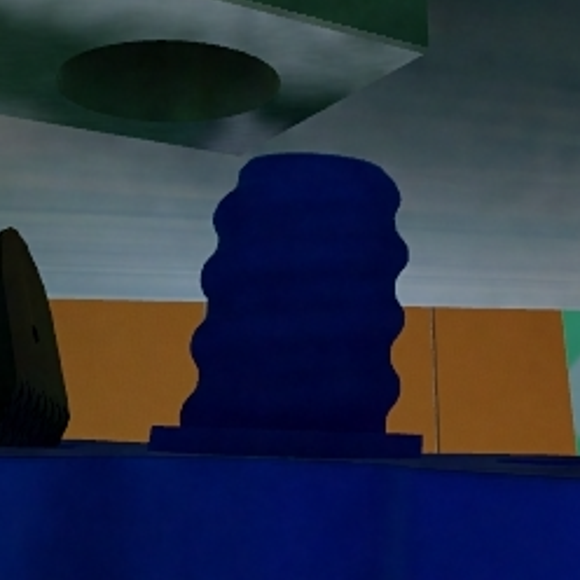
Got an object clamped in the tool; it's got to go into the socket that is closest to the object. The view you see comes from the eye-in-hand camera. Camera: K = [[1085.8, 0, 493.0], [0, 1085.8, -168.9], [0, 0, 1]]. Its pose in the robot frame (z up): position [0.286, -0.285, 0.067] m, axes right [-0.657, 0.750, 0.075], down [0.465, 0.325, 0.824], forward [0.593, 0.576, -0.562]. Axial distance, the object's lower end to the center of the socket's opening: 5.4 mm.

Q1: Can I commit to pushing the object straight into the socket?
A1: Not yet. Tilt the object's back end 5° to the right and 6° nearer to the camera, pivoting on its leading end. Move the object 16.4 mm to the left and 11.5 mm nearer to the camera. Then slide it straight in.
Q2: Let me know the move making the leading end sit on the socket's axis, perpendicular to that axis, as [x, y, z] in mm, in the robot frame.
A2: [-1.8, -19.9, 0.0]
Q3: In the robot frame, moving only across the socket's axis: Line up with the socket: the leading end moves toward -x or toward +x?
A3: -x
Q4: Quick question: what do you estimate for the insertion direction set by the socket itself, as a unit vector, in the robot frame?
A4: [0.00, 0.00, -1.00]
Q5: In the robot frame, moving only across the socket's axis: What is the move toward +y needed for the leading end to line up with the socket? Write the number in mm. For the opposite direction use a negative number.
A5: -19.9
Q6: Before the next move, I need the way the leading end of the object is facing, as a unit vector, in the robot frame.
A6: [-0.14, 0.02, -0.99]
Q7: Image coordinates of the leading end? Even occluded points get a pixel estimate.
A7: (319, 168)
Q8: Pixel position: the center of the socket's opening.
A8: (170, 84)
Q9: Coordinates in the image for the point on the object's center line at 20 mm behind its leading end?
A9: (299, 363)
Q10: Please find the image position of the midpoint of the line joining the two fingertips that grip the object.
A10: (428, 198)
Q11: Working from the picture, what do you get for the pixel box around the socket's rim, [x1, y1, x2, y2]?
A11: [54, 40, 280, 122]
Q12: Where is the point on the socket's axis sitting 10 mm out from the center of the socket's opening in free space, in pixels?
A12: (161, 180)
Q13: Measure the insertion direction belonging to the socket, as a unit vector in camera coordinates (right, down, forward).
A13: [-0.08, -0.82, 0.56]
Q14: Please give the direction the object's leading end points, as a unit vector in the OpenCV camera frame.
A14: [0.03, -0.87, 0.49]
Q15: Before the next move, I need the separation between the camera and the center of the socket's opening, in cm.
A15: 12.2 cm
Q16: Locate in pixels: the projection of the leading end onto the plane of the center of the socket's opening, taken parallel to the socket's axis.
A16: (319, 122)
